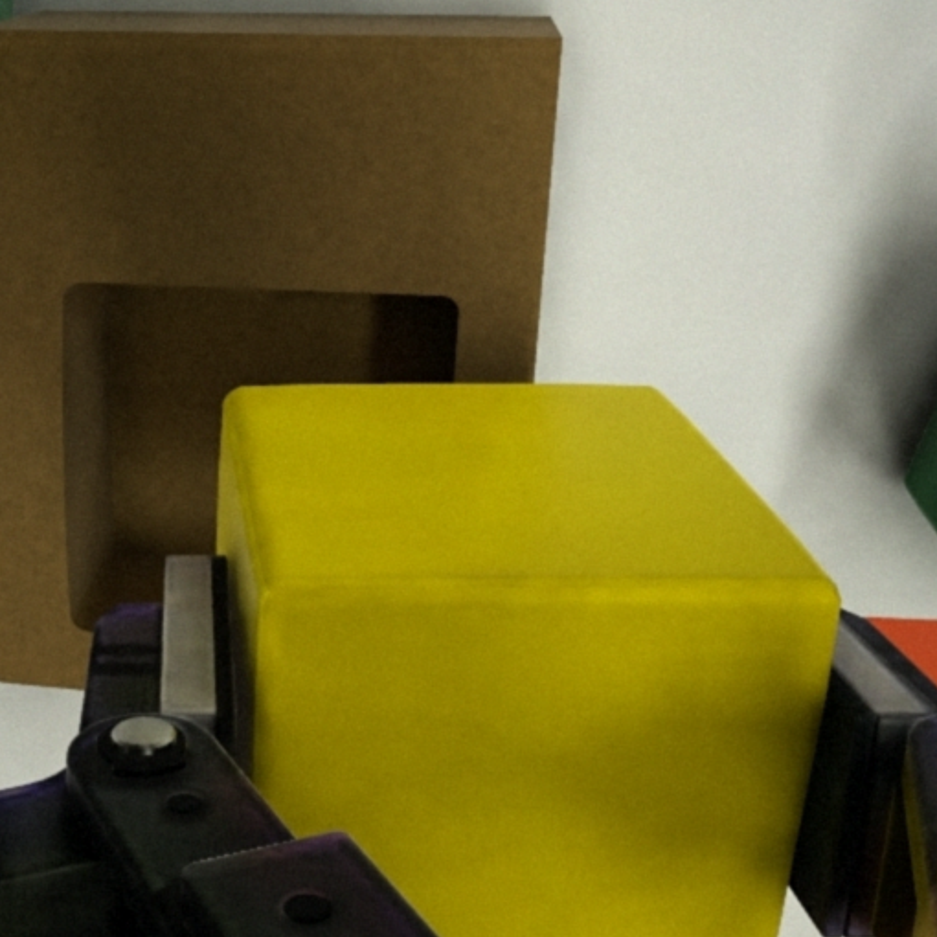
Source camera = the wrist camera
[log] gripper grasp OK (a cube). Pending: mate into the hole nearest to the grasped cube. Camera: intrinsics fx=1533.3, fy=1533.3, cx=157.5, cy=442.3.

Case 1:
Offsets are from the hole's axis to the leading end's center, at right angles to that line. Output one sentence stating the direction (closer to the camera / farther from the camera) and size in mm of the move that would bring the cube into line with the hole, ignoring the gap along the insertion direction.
Move it 6.4 mm farther from the camera.
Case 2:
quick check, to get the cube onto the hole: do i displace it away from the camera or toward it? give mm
away from the camera, 6.4 mm
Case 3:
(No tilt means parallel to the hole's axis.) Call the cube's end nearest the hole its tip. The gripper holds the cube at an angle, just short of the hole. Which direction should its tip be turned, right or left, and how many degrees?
Right, 12 degrees
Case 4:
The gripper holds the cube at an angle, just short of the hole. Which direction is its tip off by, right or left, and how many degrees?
Left, 12 degrees
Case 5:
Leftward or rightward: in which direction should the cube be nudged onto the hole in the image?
Leftward
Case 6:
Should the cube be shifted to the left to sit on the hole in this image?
Yes
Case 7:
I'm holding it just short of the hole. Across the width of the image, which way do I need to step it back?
To the left.
